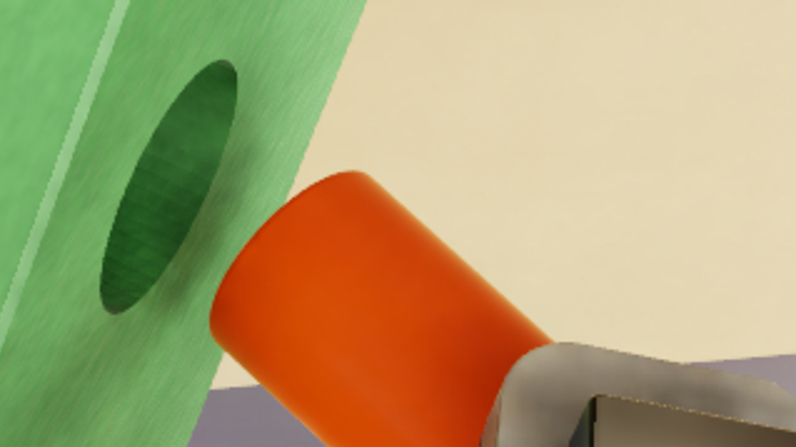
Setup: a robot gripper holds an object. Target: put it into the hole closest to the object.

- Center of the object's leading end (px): (290, 256)
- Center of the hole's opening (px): (171, 187)
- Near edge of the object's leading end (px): (251, 231)
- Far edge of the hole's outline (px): (203, 203)
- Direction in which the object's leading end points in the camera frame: [-0.72, -0.65, 0.26]
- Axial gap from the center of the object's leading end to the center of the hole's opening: 8.0 mm
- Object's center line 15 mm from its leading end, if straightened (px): (474, 343)
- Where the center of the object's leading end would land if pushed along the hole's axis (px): (192, 210)
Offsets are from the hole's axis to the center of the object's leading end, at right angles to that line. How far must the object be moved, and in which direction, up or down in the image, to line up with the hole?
0.8 mm up
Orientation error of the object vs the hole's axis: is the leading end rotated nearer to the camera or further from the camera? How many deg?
Further, 12°
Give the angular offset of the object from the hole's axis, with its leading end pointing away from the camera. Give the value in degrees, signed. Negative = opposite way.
12
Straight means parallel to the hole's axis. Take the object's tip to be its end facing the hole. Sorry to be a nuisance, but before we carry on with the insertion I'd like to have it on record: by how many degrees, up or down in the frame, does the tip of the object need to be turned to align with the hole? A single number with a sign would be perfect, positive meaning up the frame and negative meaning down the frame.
-16°
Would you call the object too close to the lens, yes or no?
No
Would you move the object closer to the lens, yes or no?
Yes
